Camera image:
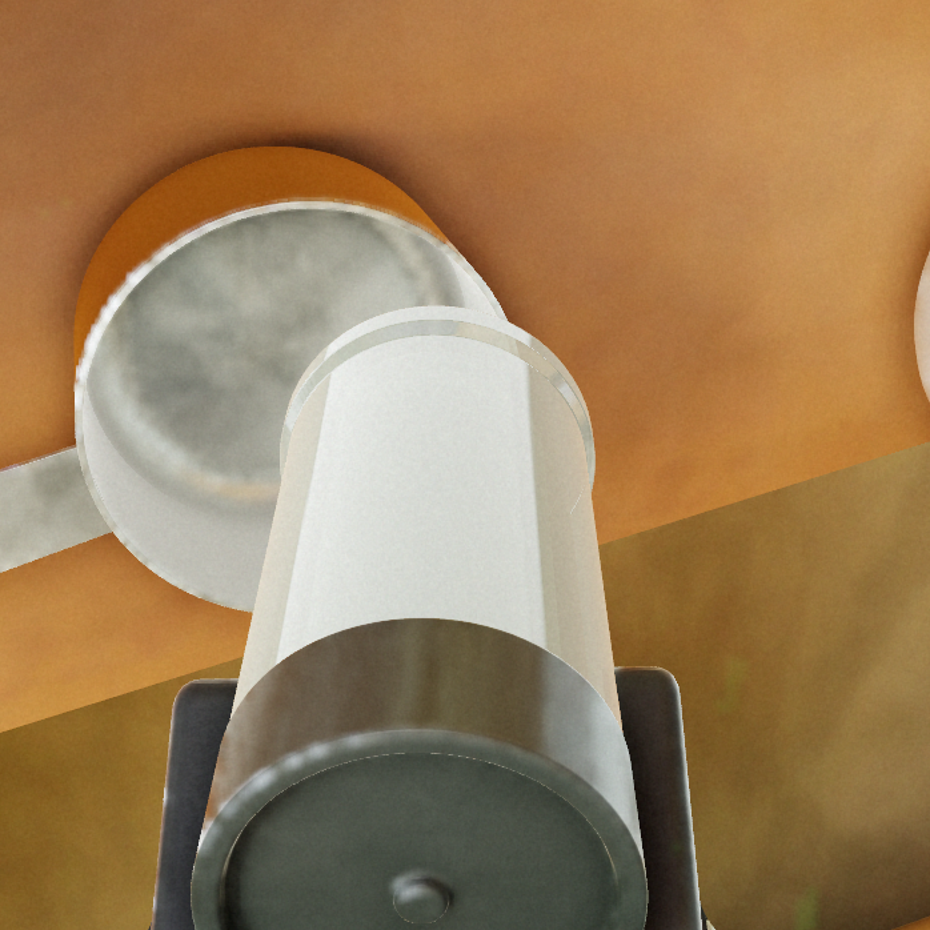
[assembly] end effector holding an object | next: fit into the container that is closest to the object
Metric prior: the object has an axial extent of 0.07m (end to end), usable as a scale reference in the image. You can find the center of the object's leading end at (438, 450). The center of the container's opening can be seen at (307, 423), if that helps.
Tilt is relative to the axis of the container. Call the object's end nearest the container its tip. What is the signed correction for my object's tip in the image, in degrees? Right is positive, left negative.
-14°
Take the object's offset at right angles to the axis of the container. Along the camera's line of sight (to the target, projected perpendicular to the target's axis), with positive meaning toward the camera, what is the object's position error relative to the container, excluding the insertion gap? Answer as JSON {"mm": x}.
{"mm": 3.3}
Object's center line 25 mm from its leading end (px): (433, 572)
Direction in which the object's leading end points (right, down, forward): [-0.03, -0.54, 0.84]
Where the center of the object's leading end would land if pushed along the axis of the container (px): (390, 359)
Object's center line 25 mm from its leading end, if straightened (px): (499, 564)
